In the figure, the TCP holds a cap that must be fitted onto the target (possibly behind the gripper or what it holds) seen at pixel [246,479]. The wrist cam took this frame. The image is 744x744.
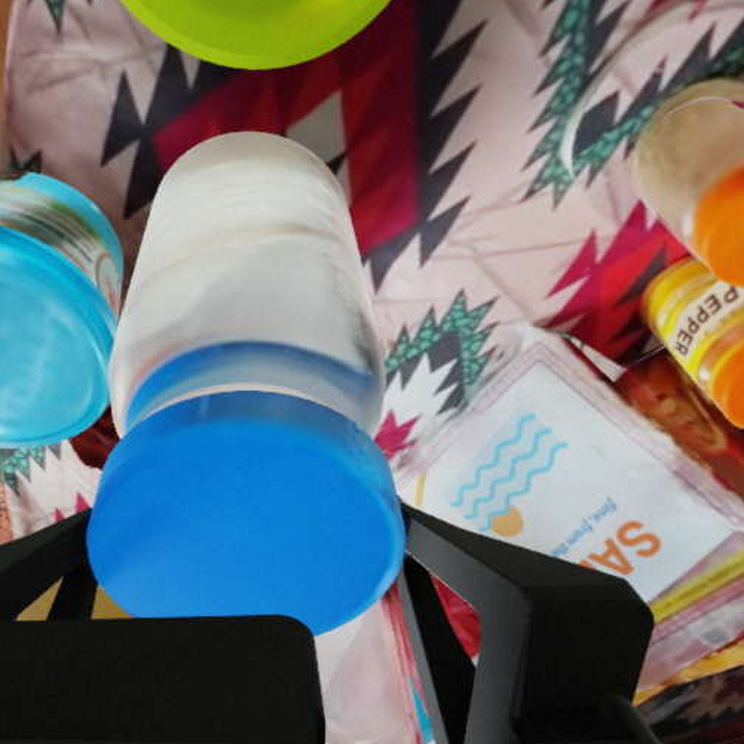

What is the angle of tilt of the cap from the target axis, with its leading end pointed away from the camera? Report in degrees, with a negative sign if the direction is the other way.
2
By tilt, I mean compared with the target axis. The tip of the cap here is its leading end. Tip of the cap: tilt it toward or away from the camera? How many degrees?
Toward, 2°
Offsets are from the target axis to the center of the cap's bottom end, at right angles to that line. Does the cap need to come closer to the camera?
No.
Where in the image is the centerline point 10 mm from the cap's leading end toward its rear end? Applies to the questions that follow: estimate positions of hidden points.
[248, 535]
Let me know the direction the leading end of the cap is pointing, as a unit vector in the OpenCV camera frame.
[-0.03, -0.62, 0.79]
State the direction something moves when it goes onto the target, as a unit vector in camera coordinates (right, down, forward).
[-0.03, -0.65, 0.76]
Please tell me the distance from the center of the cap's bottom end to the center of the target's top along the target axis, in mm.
14.8
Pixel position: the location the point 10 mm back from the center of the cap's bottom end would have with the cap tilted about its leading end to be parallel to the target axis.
[247, 536]
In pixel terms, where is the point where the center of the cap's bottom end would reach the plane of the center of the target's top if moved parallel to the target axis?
[248, 465]
